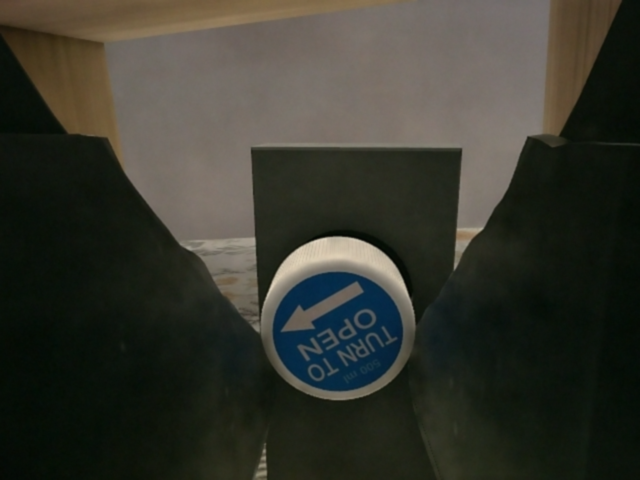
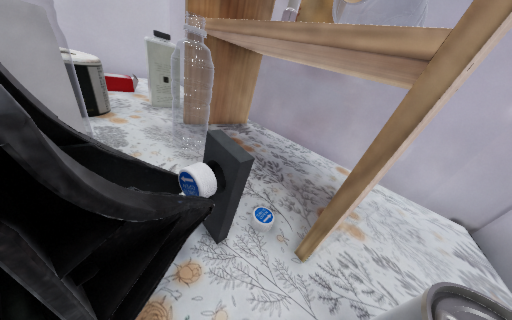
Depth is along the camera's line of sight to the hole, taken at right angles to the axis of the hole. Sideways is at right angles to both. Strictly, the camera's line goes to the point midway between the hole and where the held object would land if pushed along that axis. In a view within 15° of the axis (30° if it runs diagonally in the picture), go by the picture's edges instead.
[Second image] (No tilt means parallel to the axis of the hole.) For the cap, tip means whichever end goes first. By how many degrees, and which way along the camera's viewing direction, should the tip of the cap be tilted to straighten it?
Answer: 7.2° toward the camera
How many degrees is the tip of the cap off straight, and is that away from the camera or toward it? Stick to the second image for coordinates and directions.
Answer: 7.2°, away from the camera
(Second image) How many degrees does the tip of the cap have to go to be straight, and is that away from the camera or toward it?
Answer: 7.2°, toward the camera
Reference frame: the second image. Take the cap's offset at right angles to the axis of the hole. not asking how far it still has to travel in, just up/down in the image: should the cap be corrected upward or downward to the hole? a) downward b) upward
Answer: a
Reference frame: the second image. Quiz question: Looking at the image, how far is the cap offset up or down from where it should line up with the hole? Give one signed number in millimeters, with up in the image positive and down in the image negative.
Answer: +1.4 mm
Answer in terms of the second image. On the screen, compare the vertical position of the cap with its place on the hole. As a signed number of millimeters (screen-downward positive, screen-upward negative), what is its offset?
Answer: -1.4 mm
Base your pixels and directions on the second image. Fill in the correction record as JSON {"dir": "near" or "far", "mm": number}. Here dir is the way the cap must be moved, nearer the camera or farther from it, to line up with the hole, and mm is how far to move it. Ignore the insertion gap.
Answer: {"dir": "far", "mm": 1.1}
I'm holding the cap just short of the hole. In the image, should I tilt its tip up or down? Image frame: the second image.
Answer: Down
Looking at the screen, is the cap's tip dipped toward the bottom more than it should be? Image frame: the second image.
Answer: No
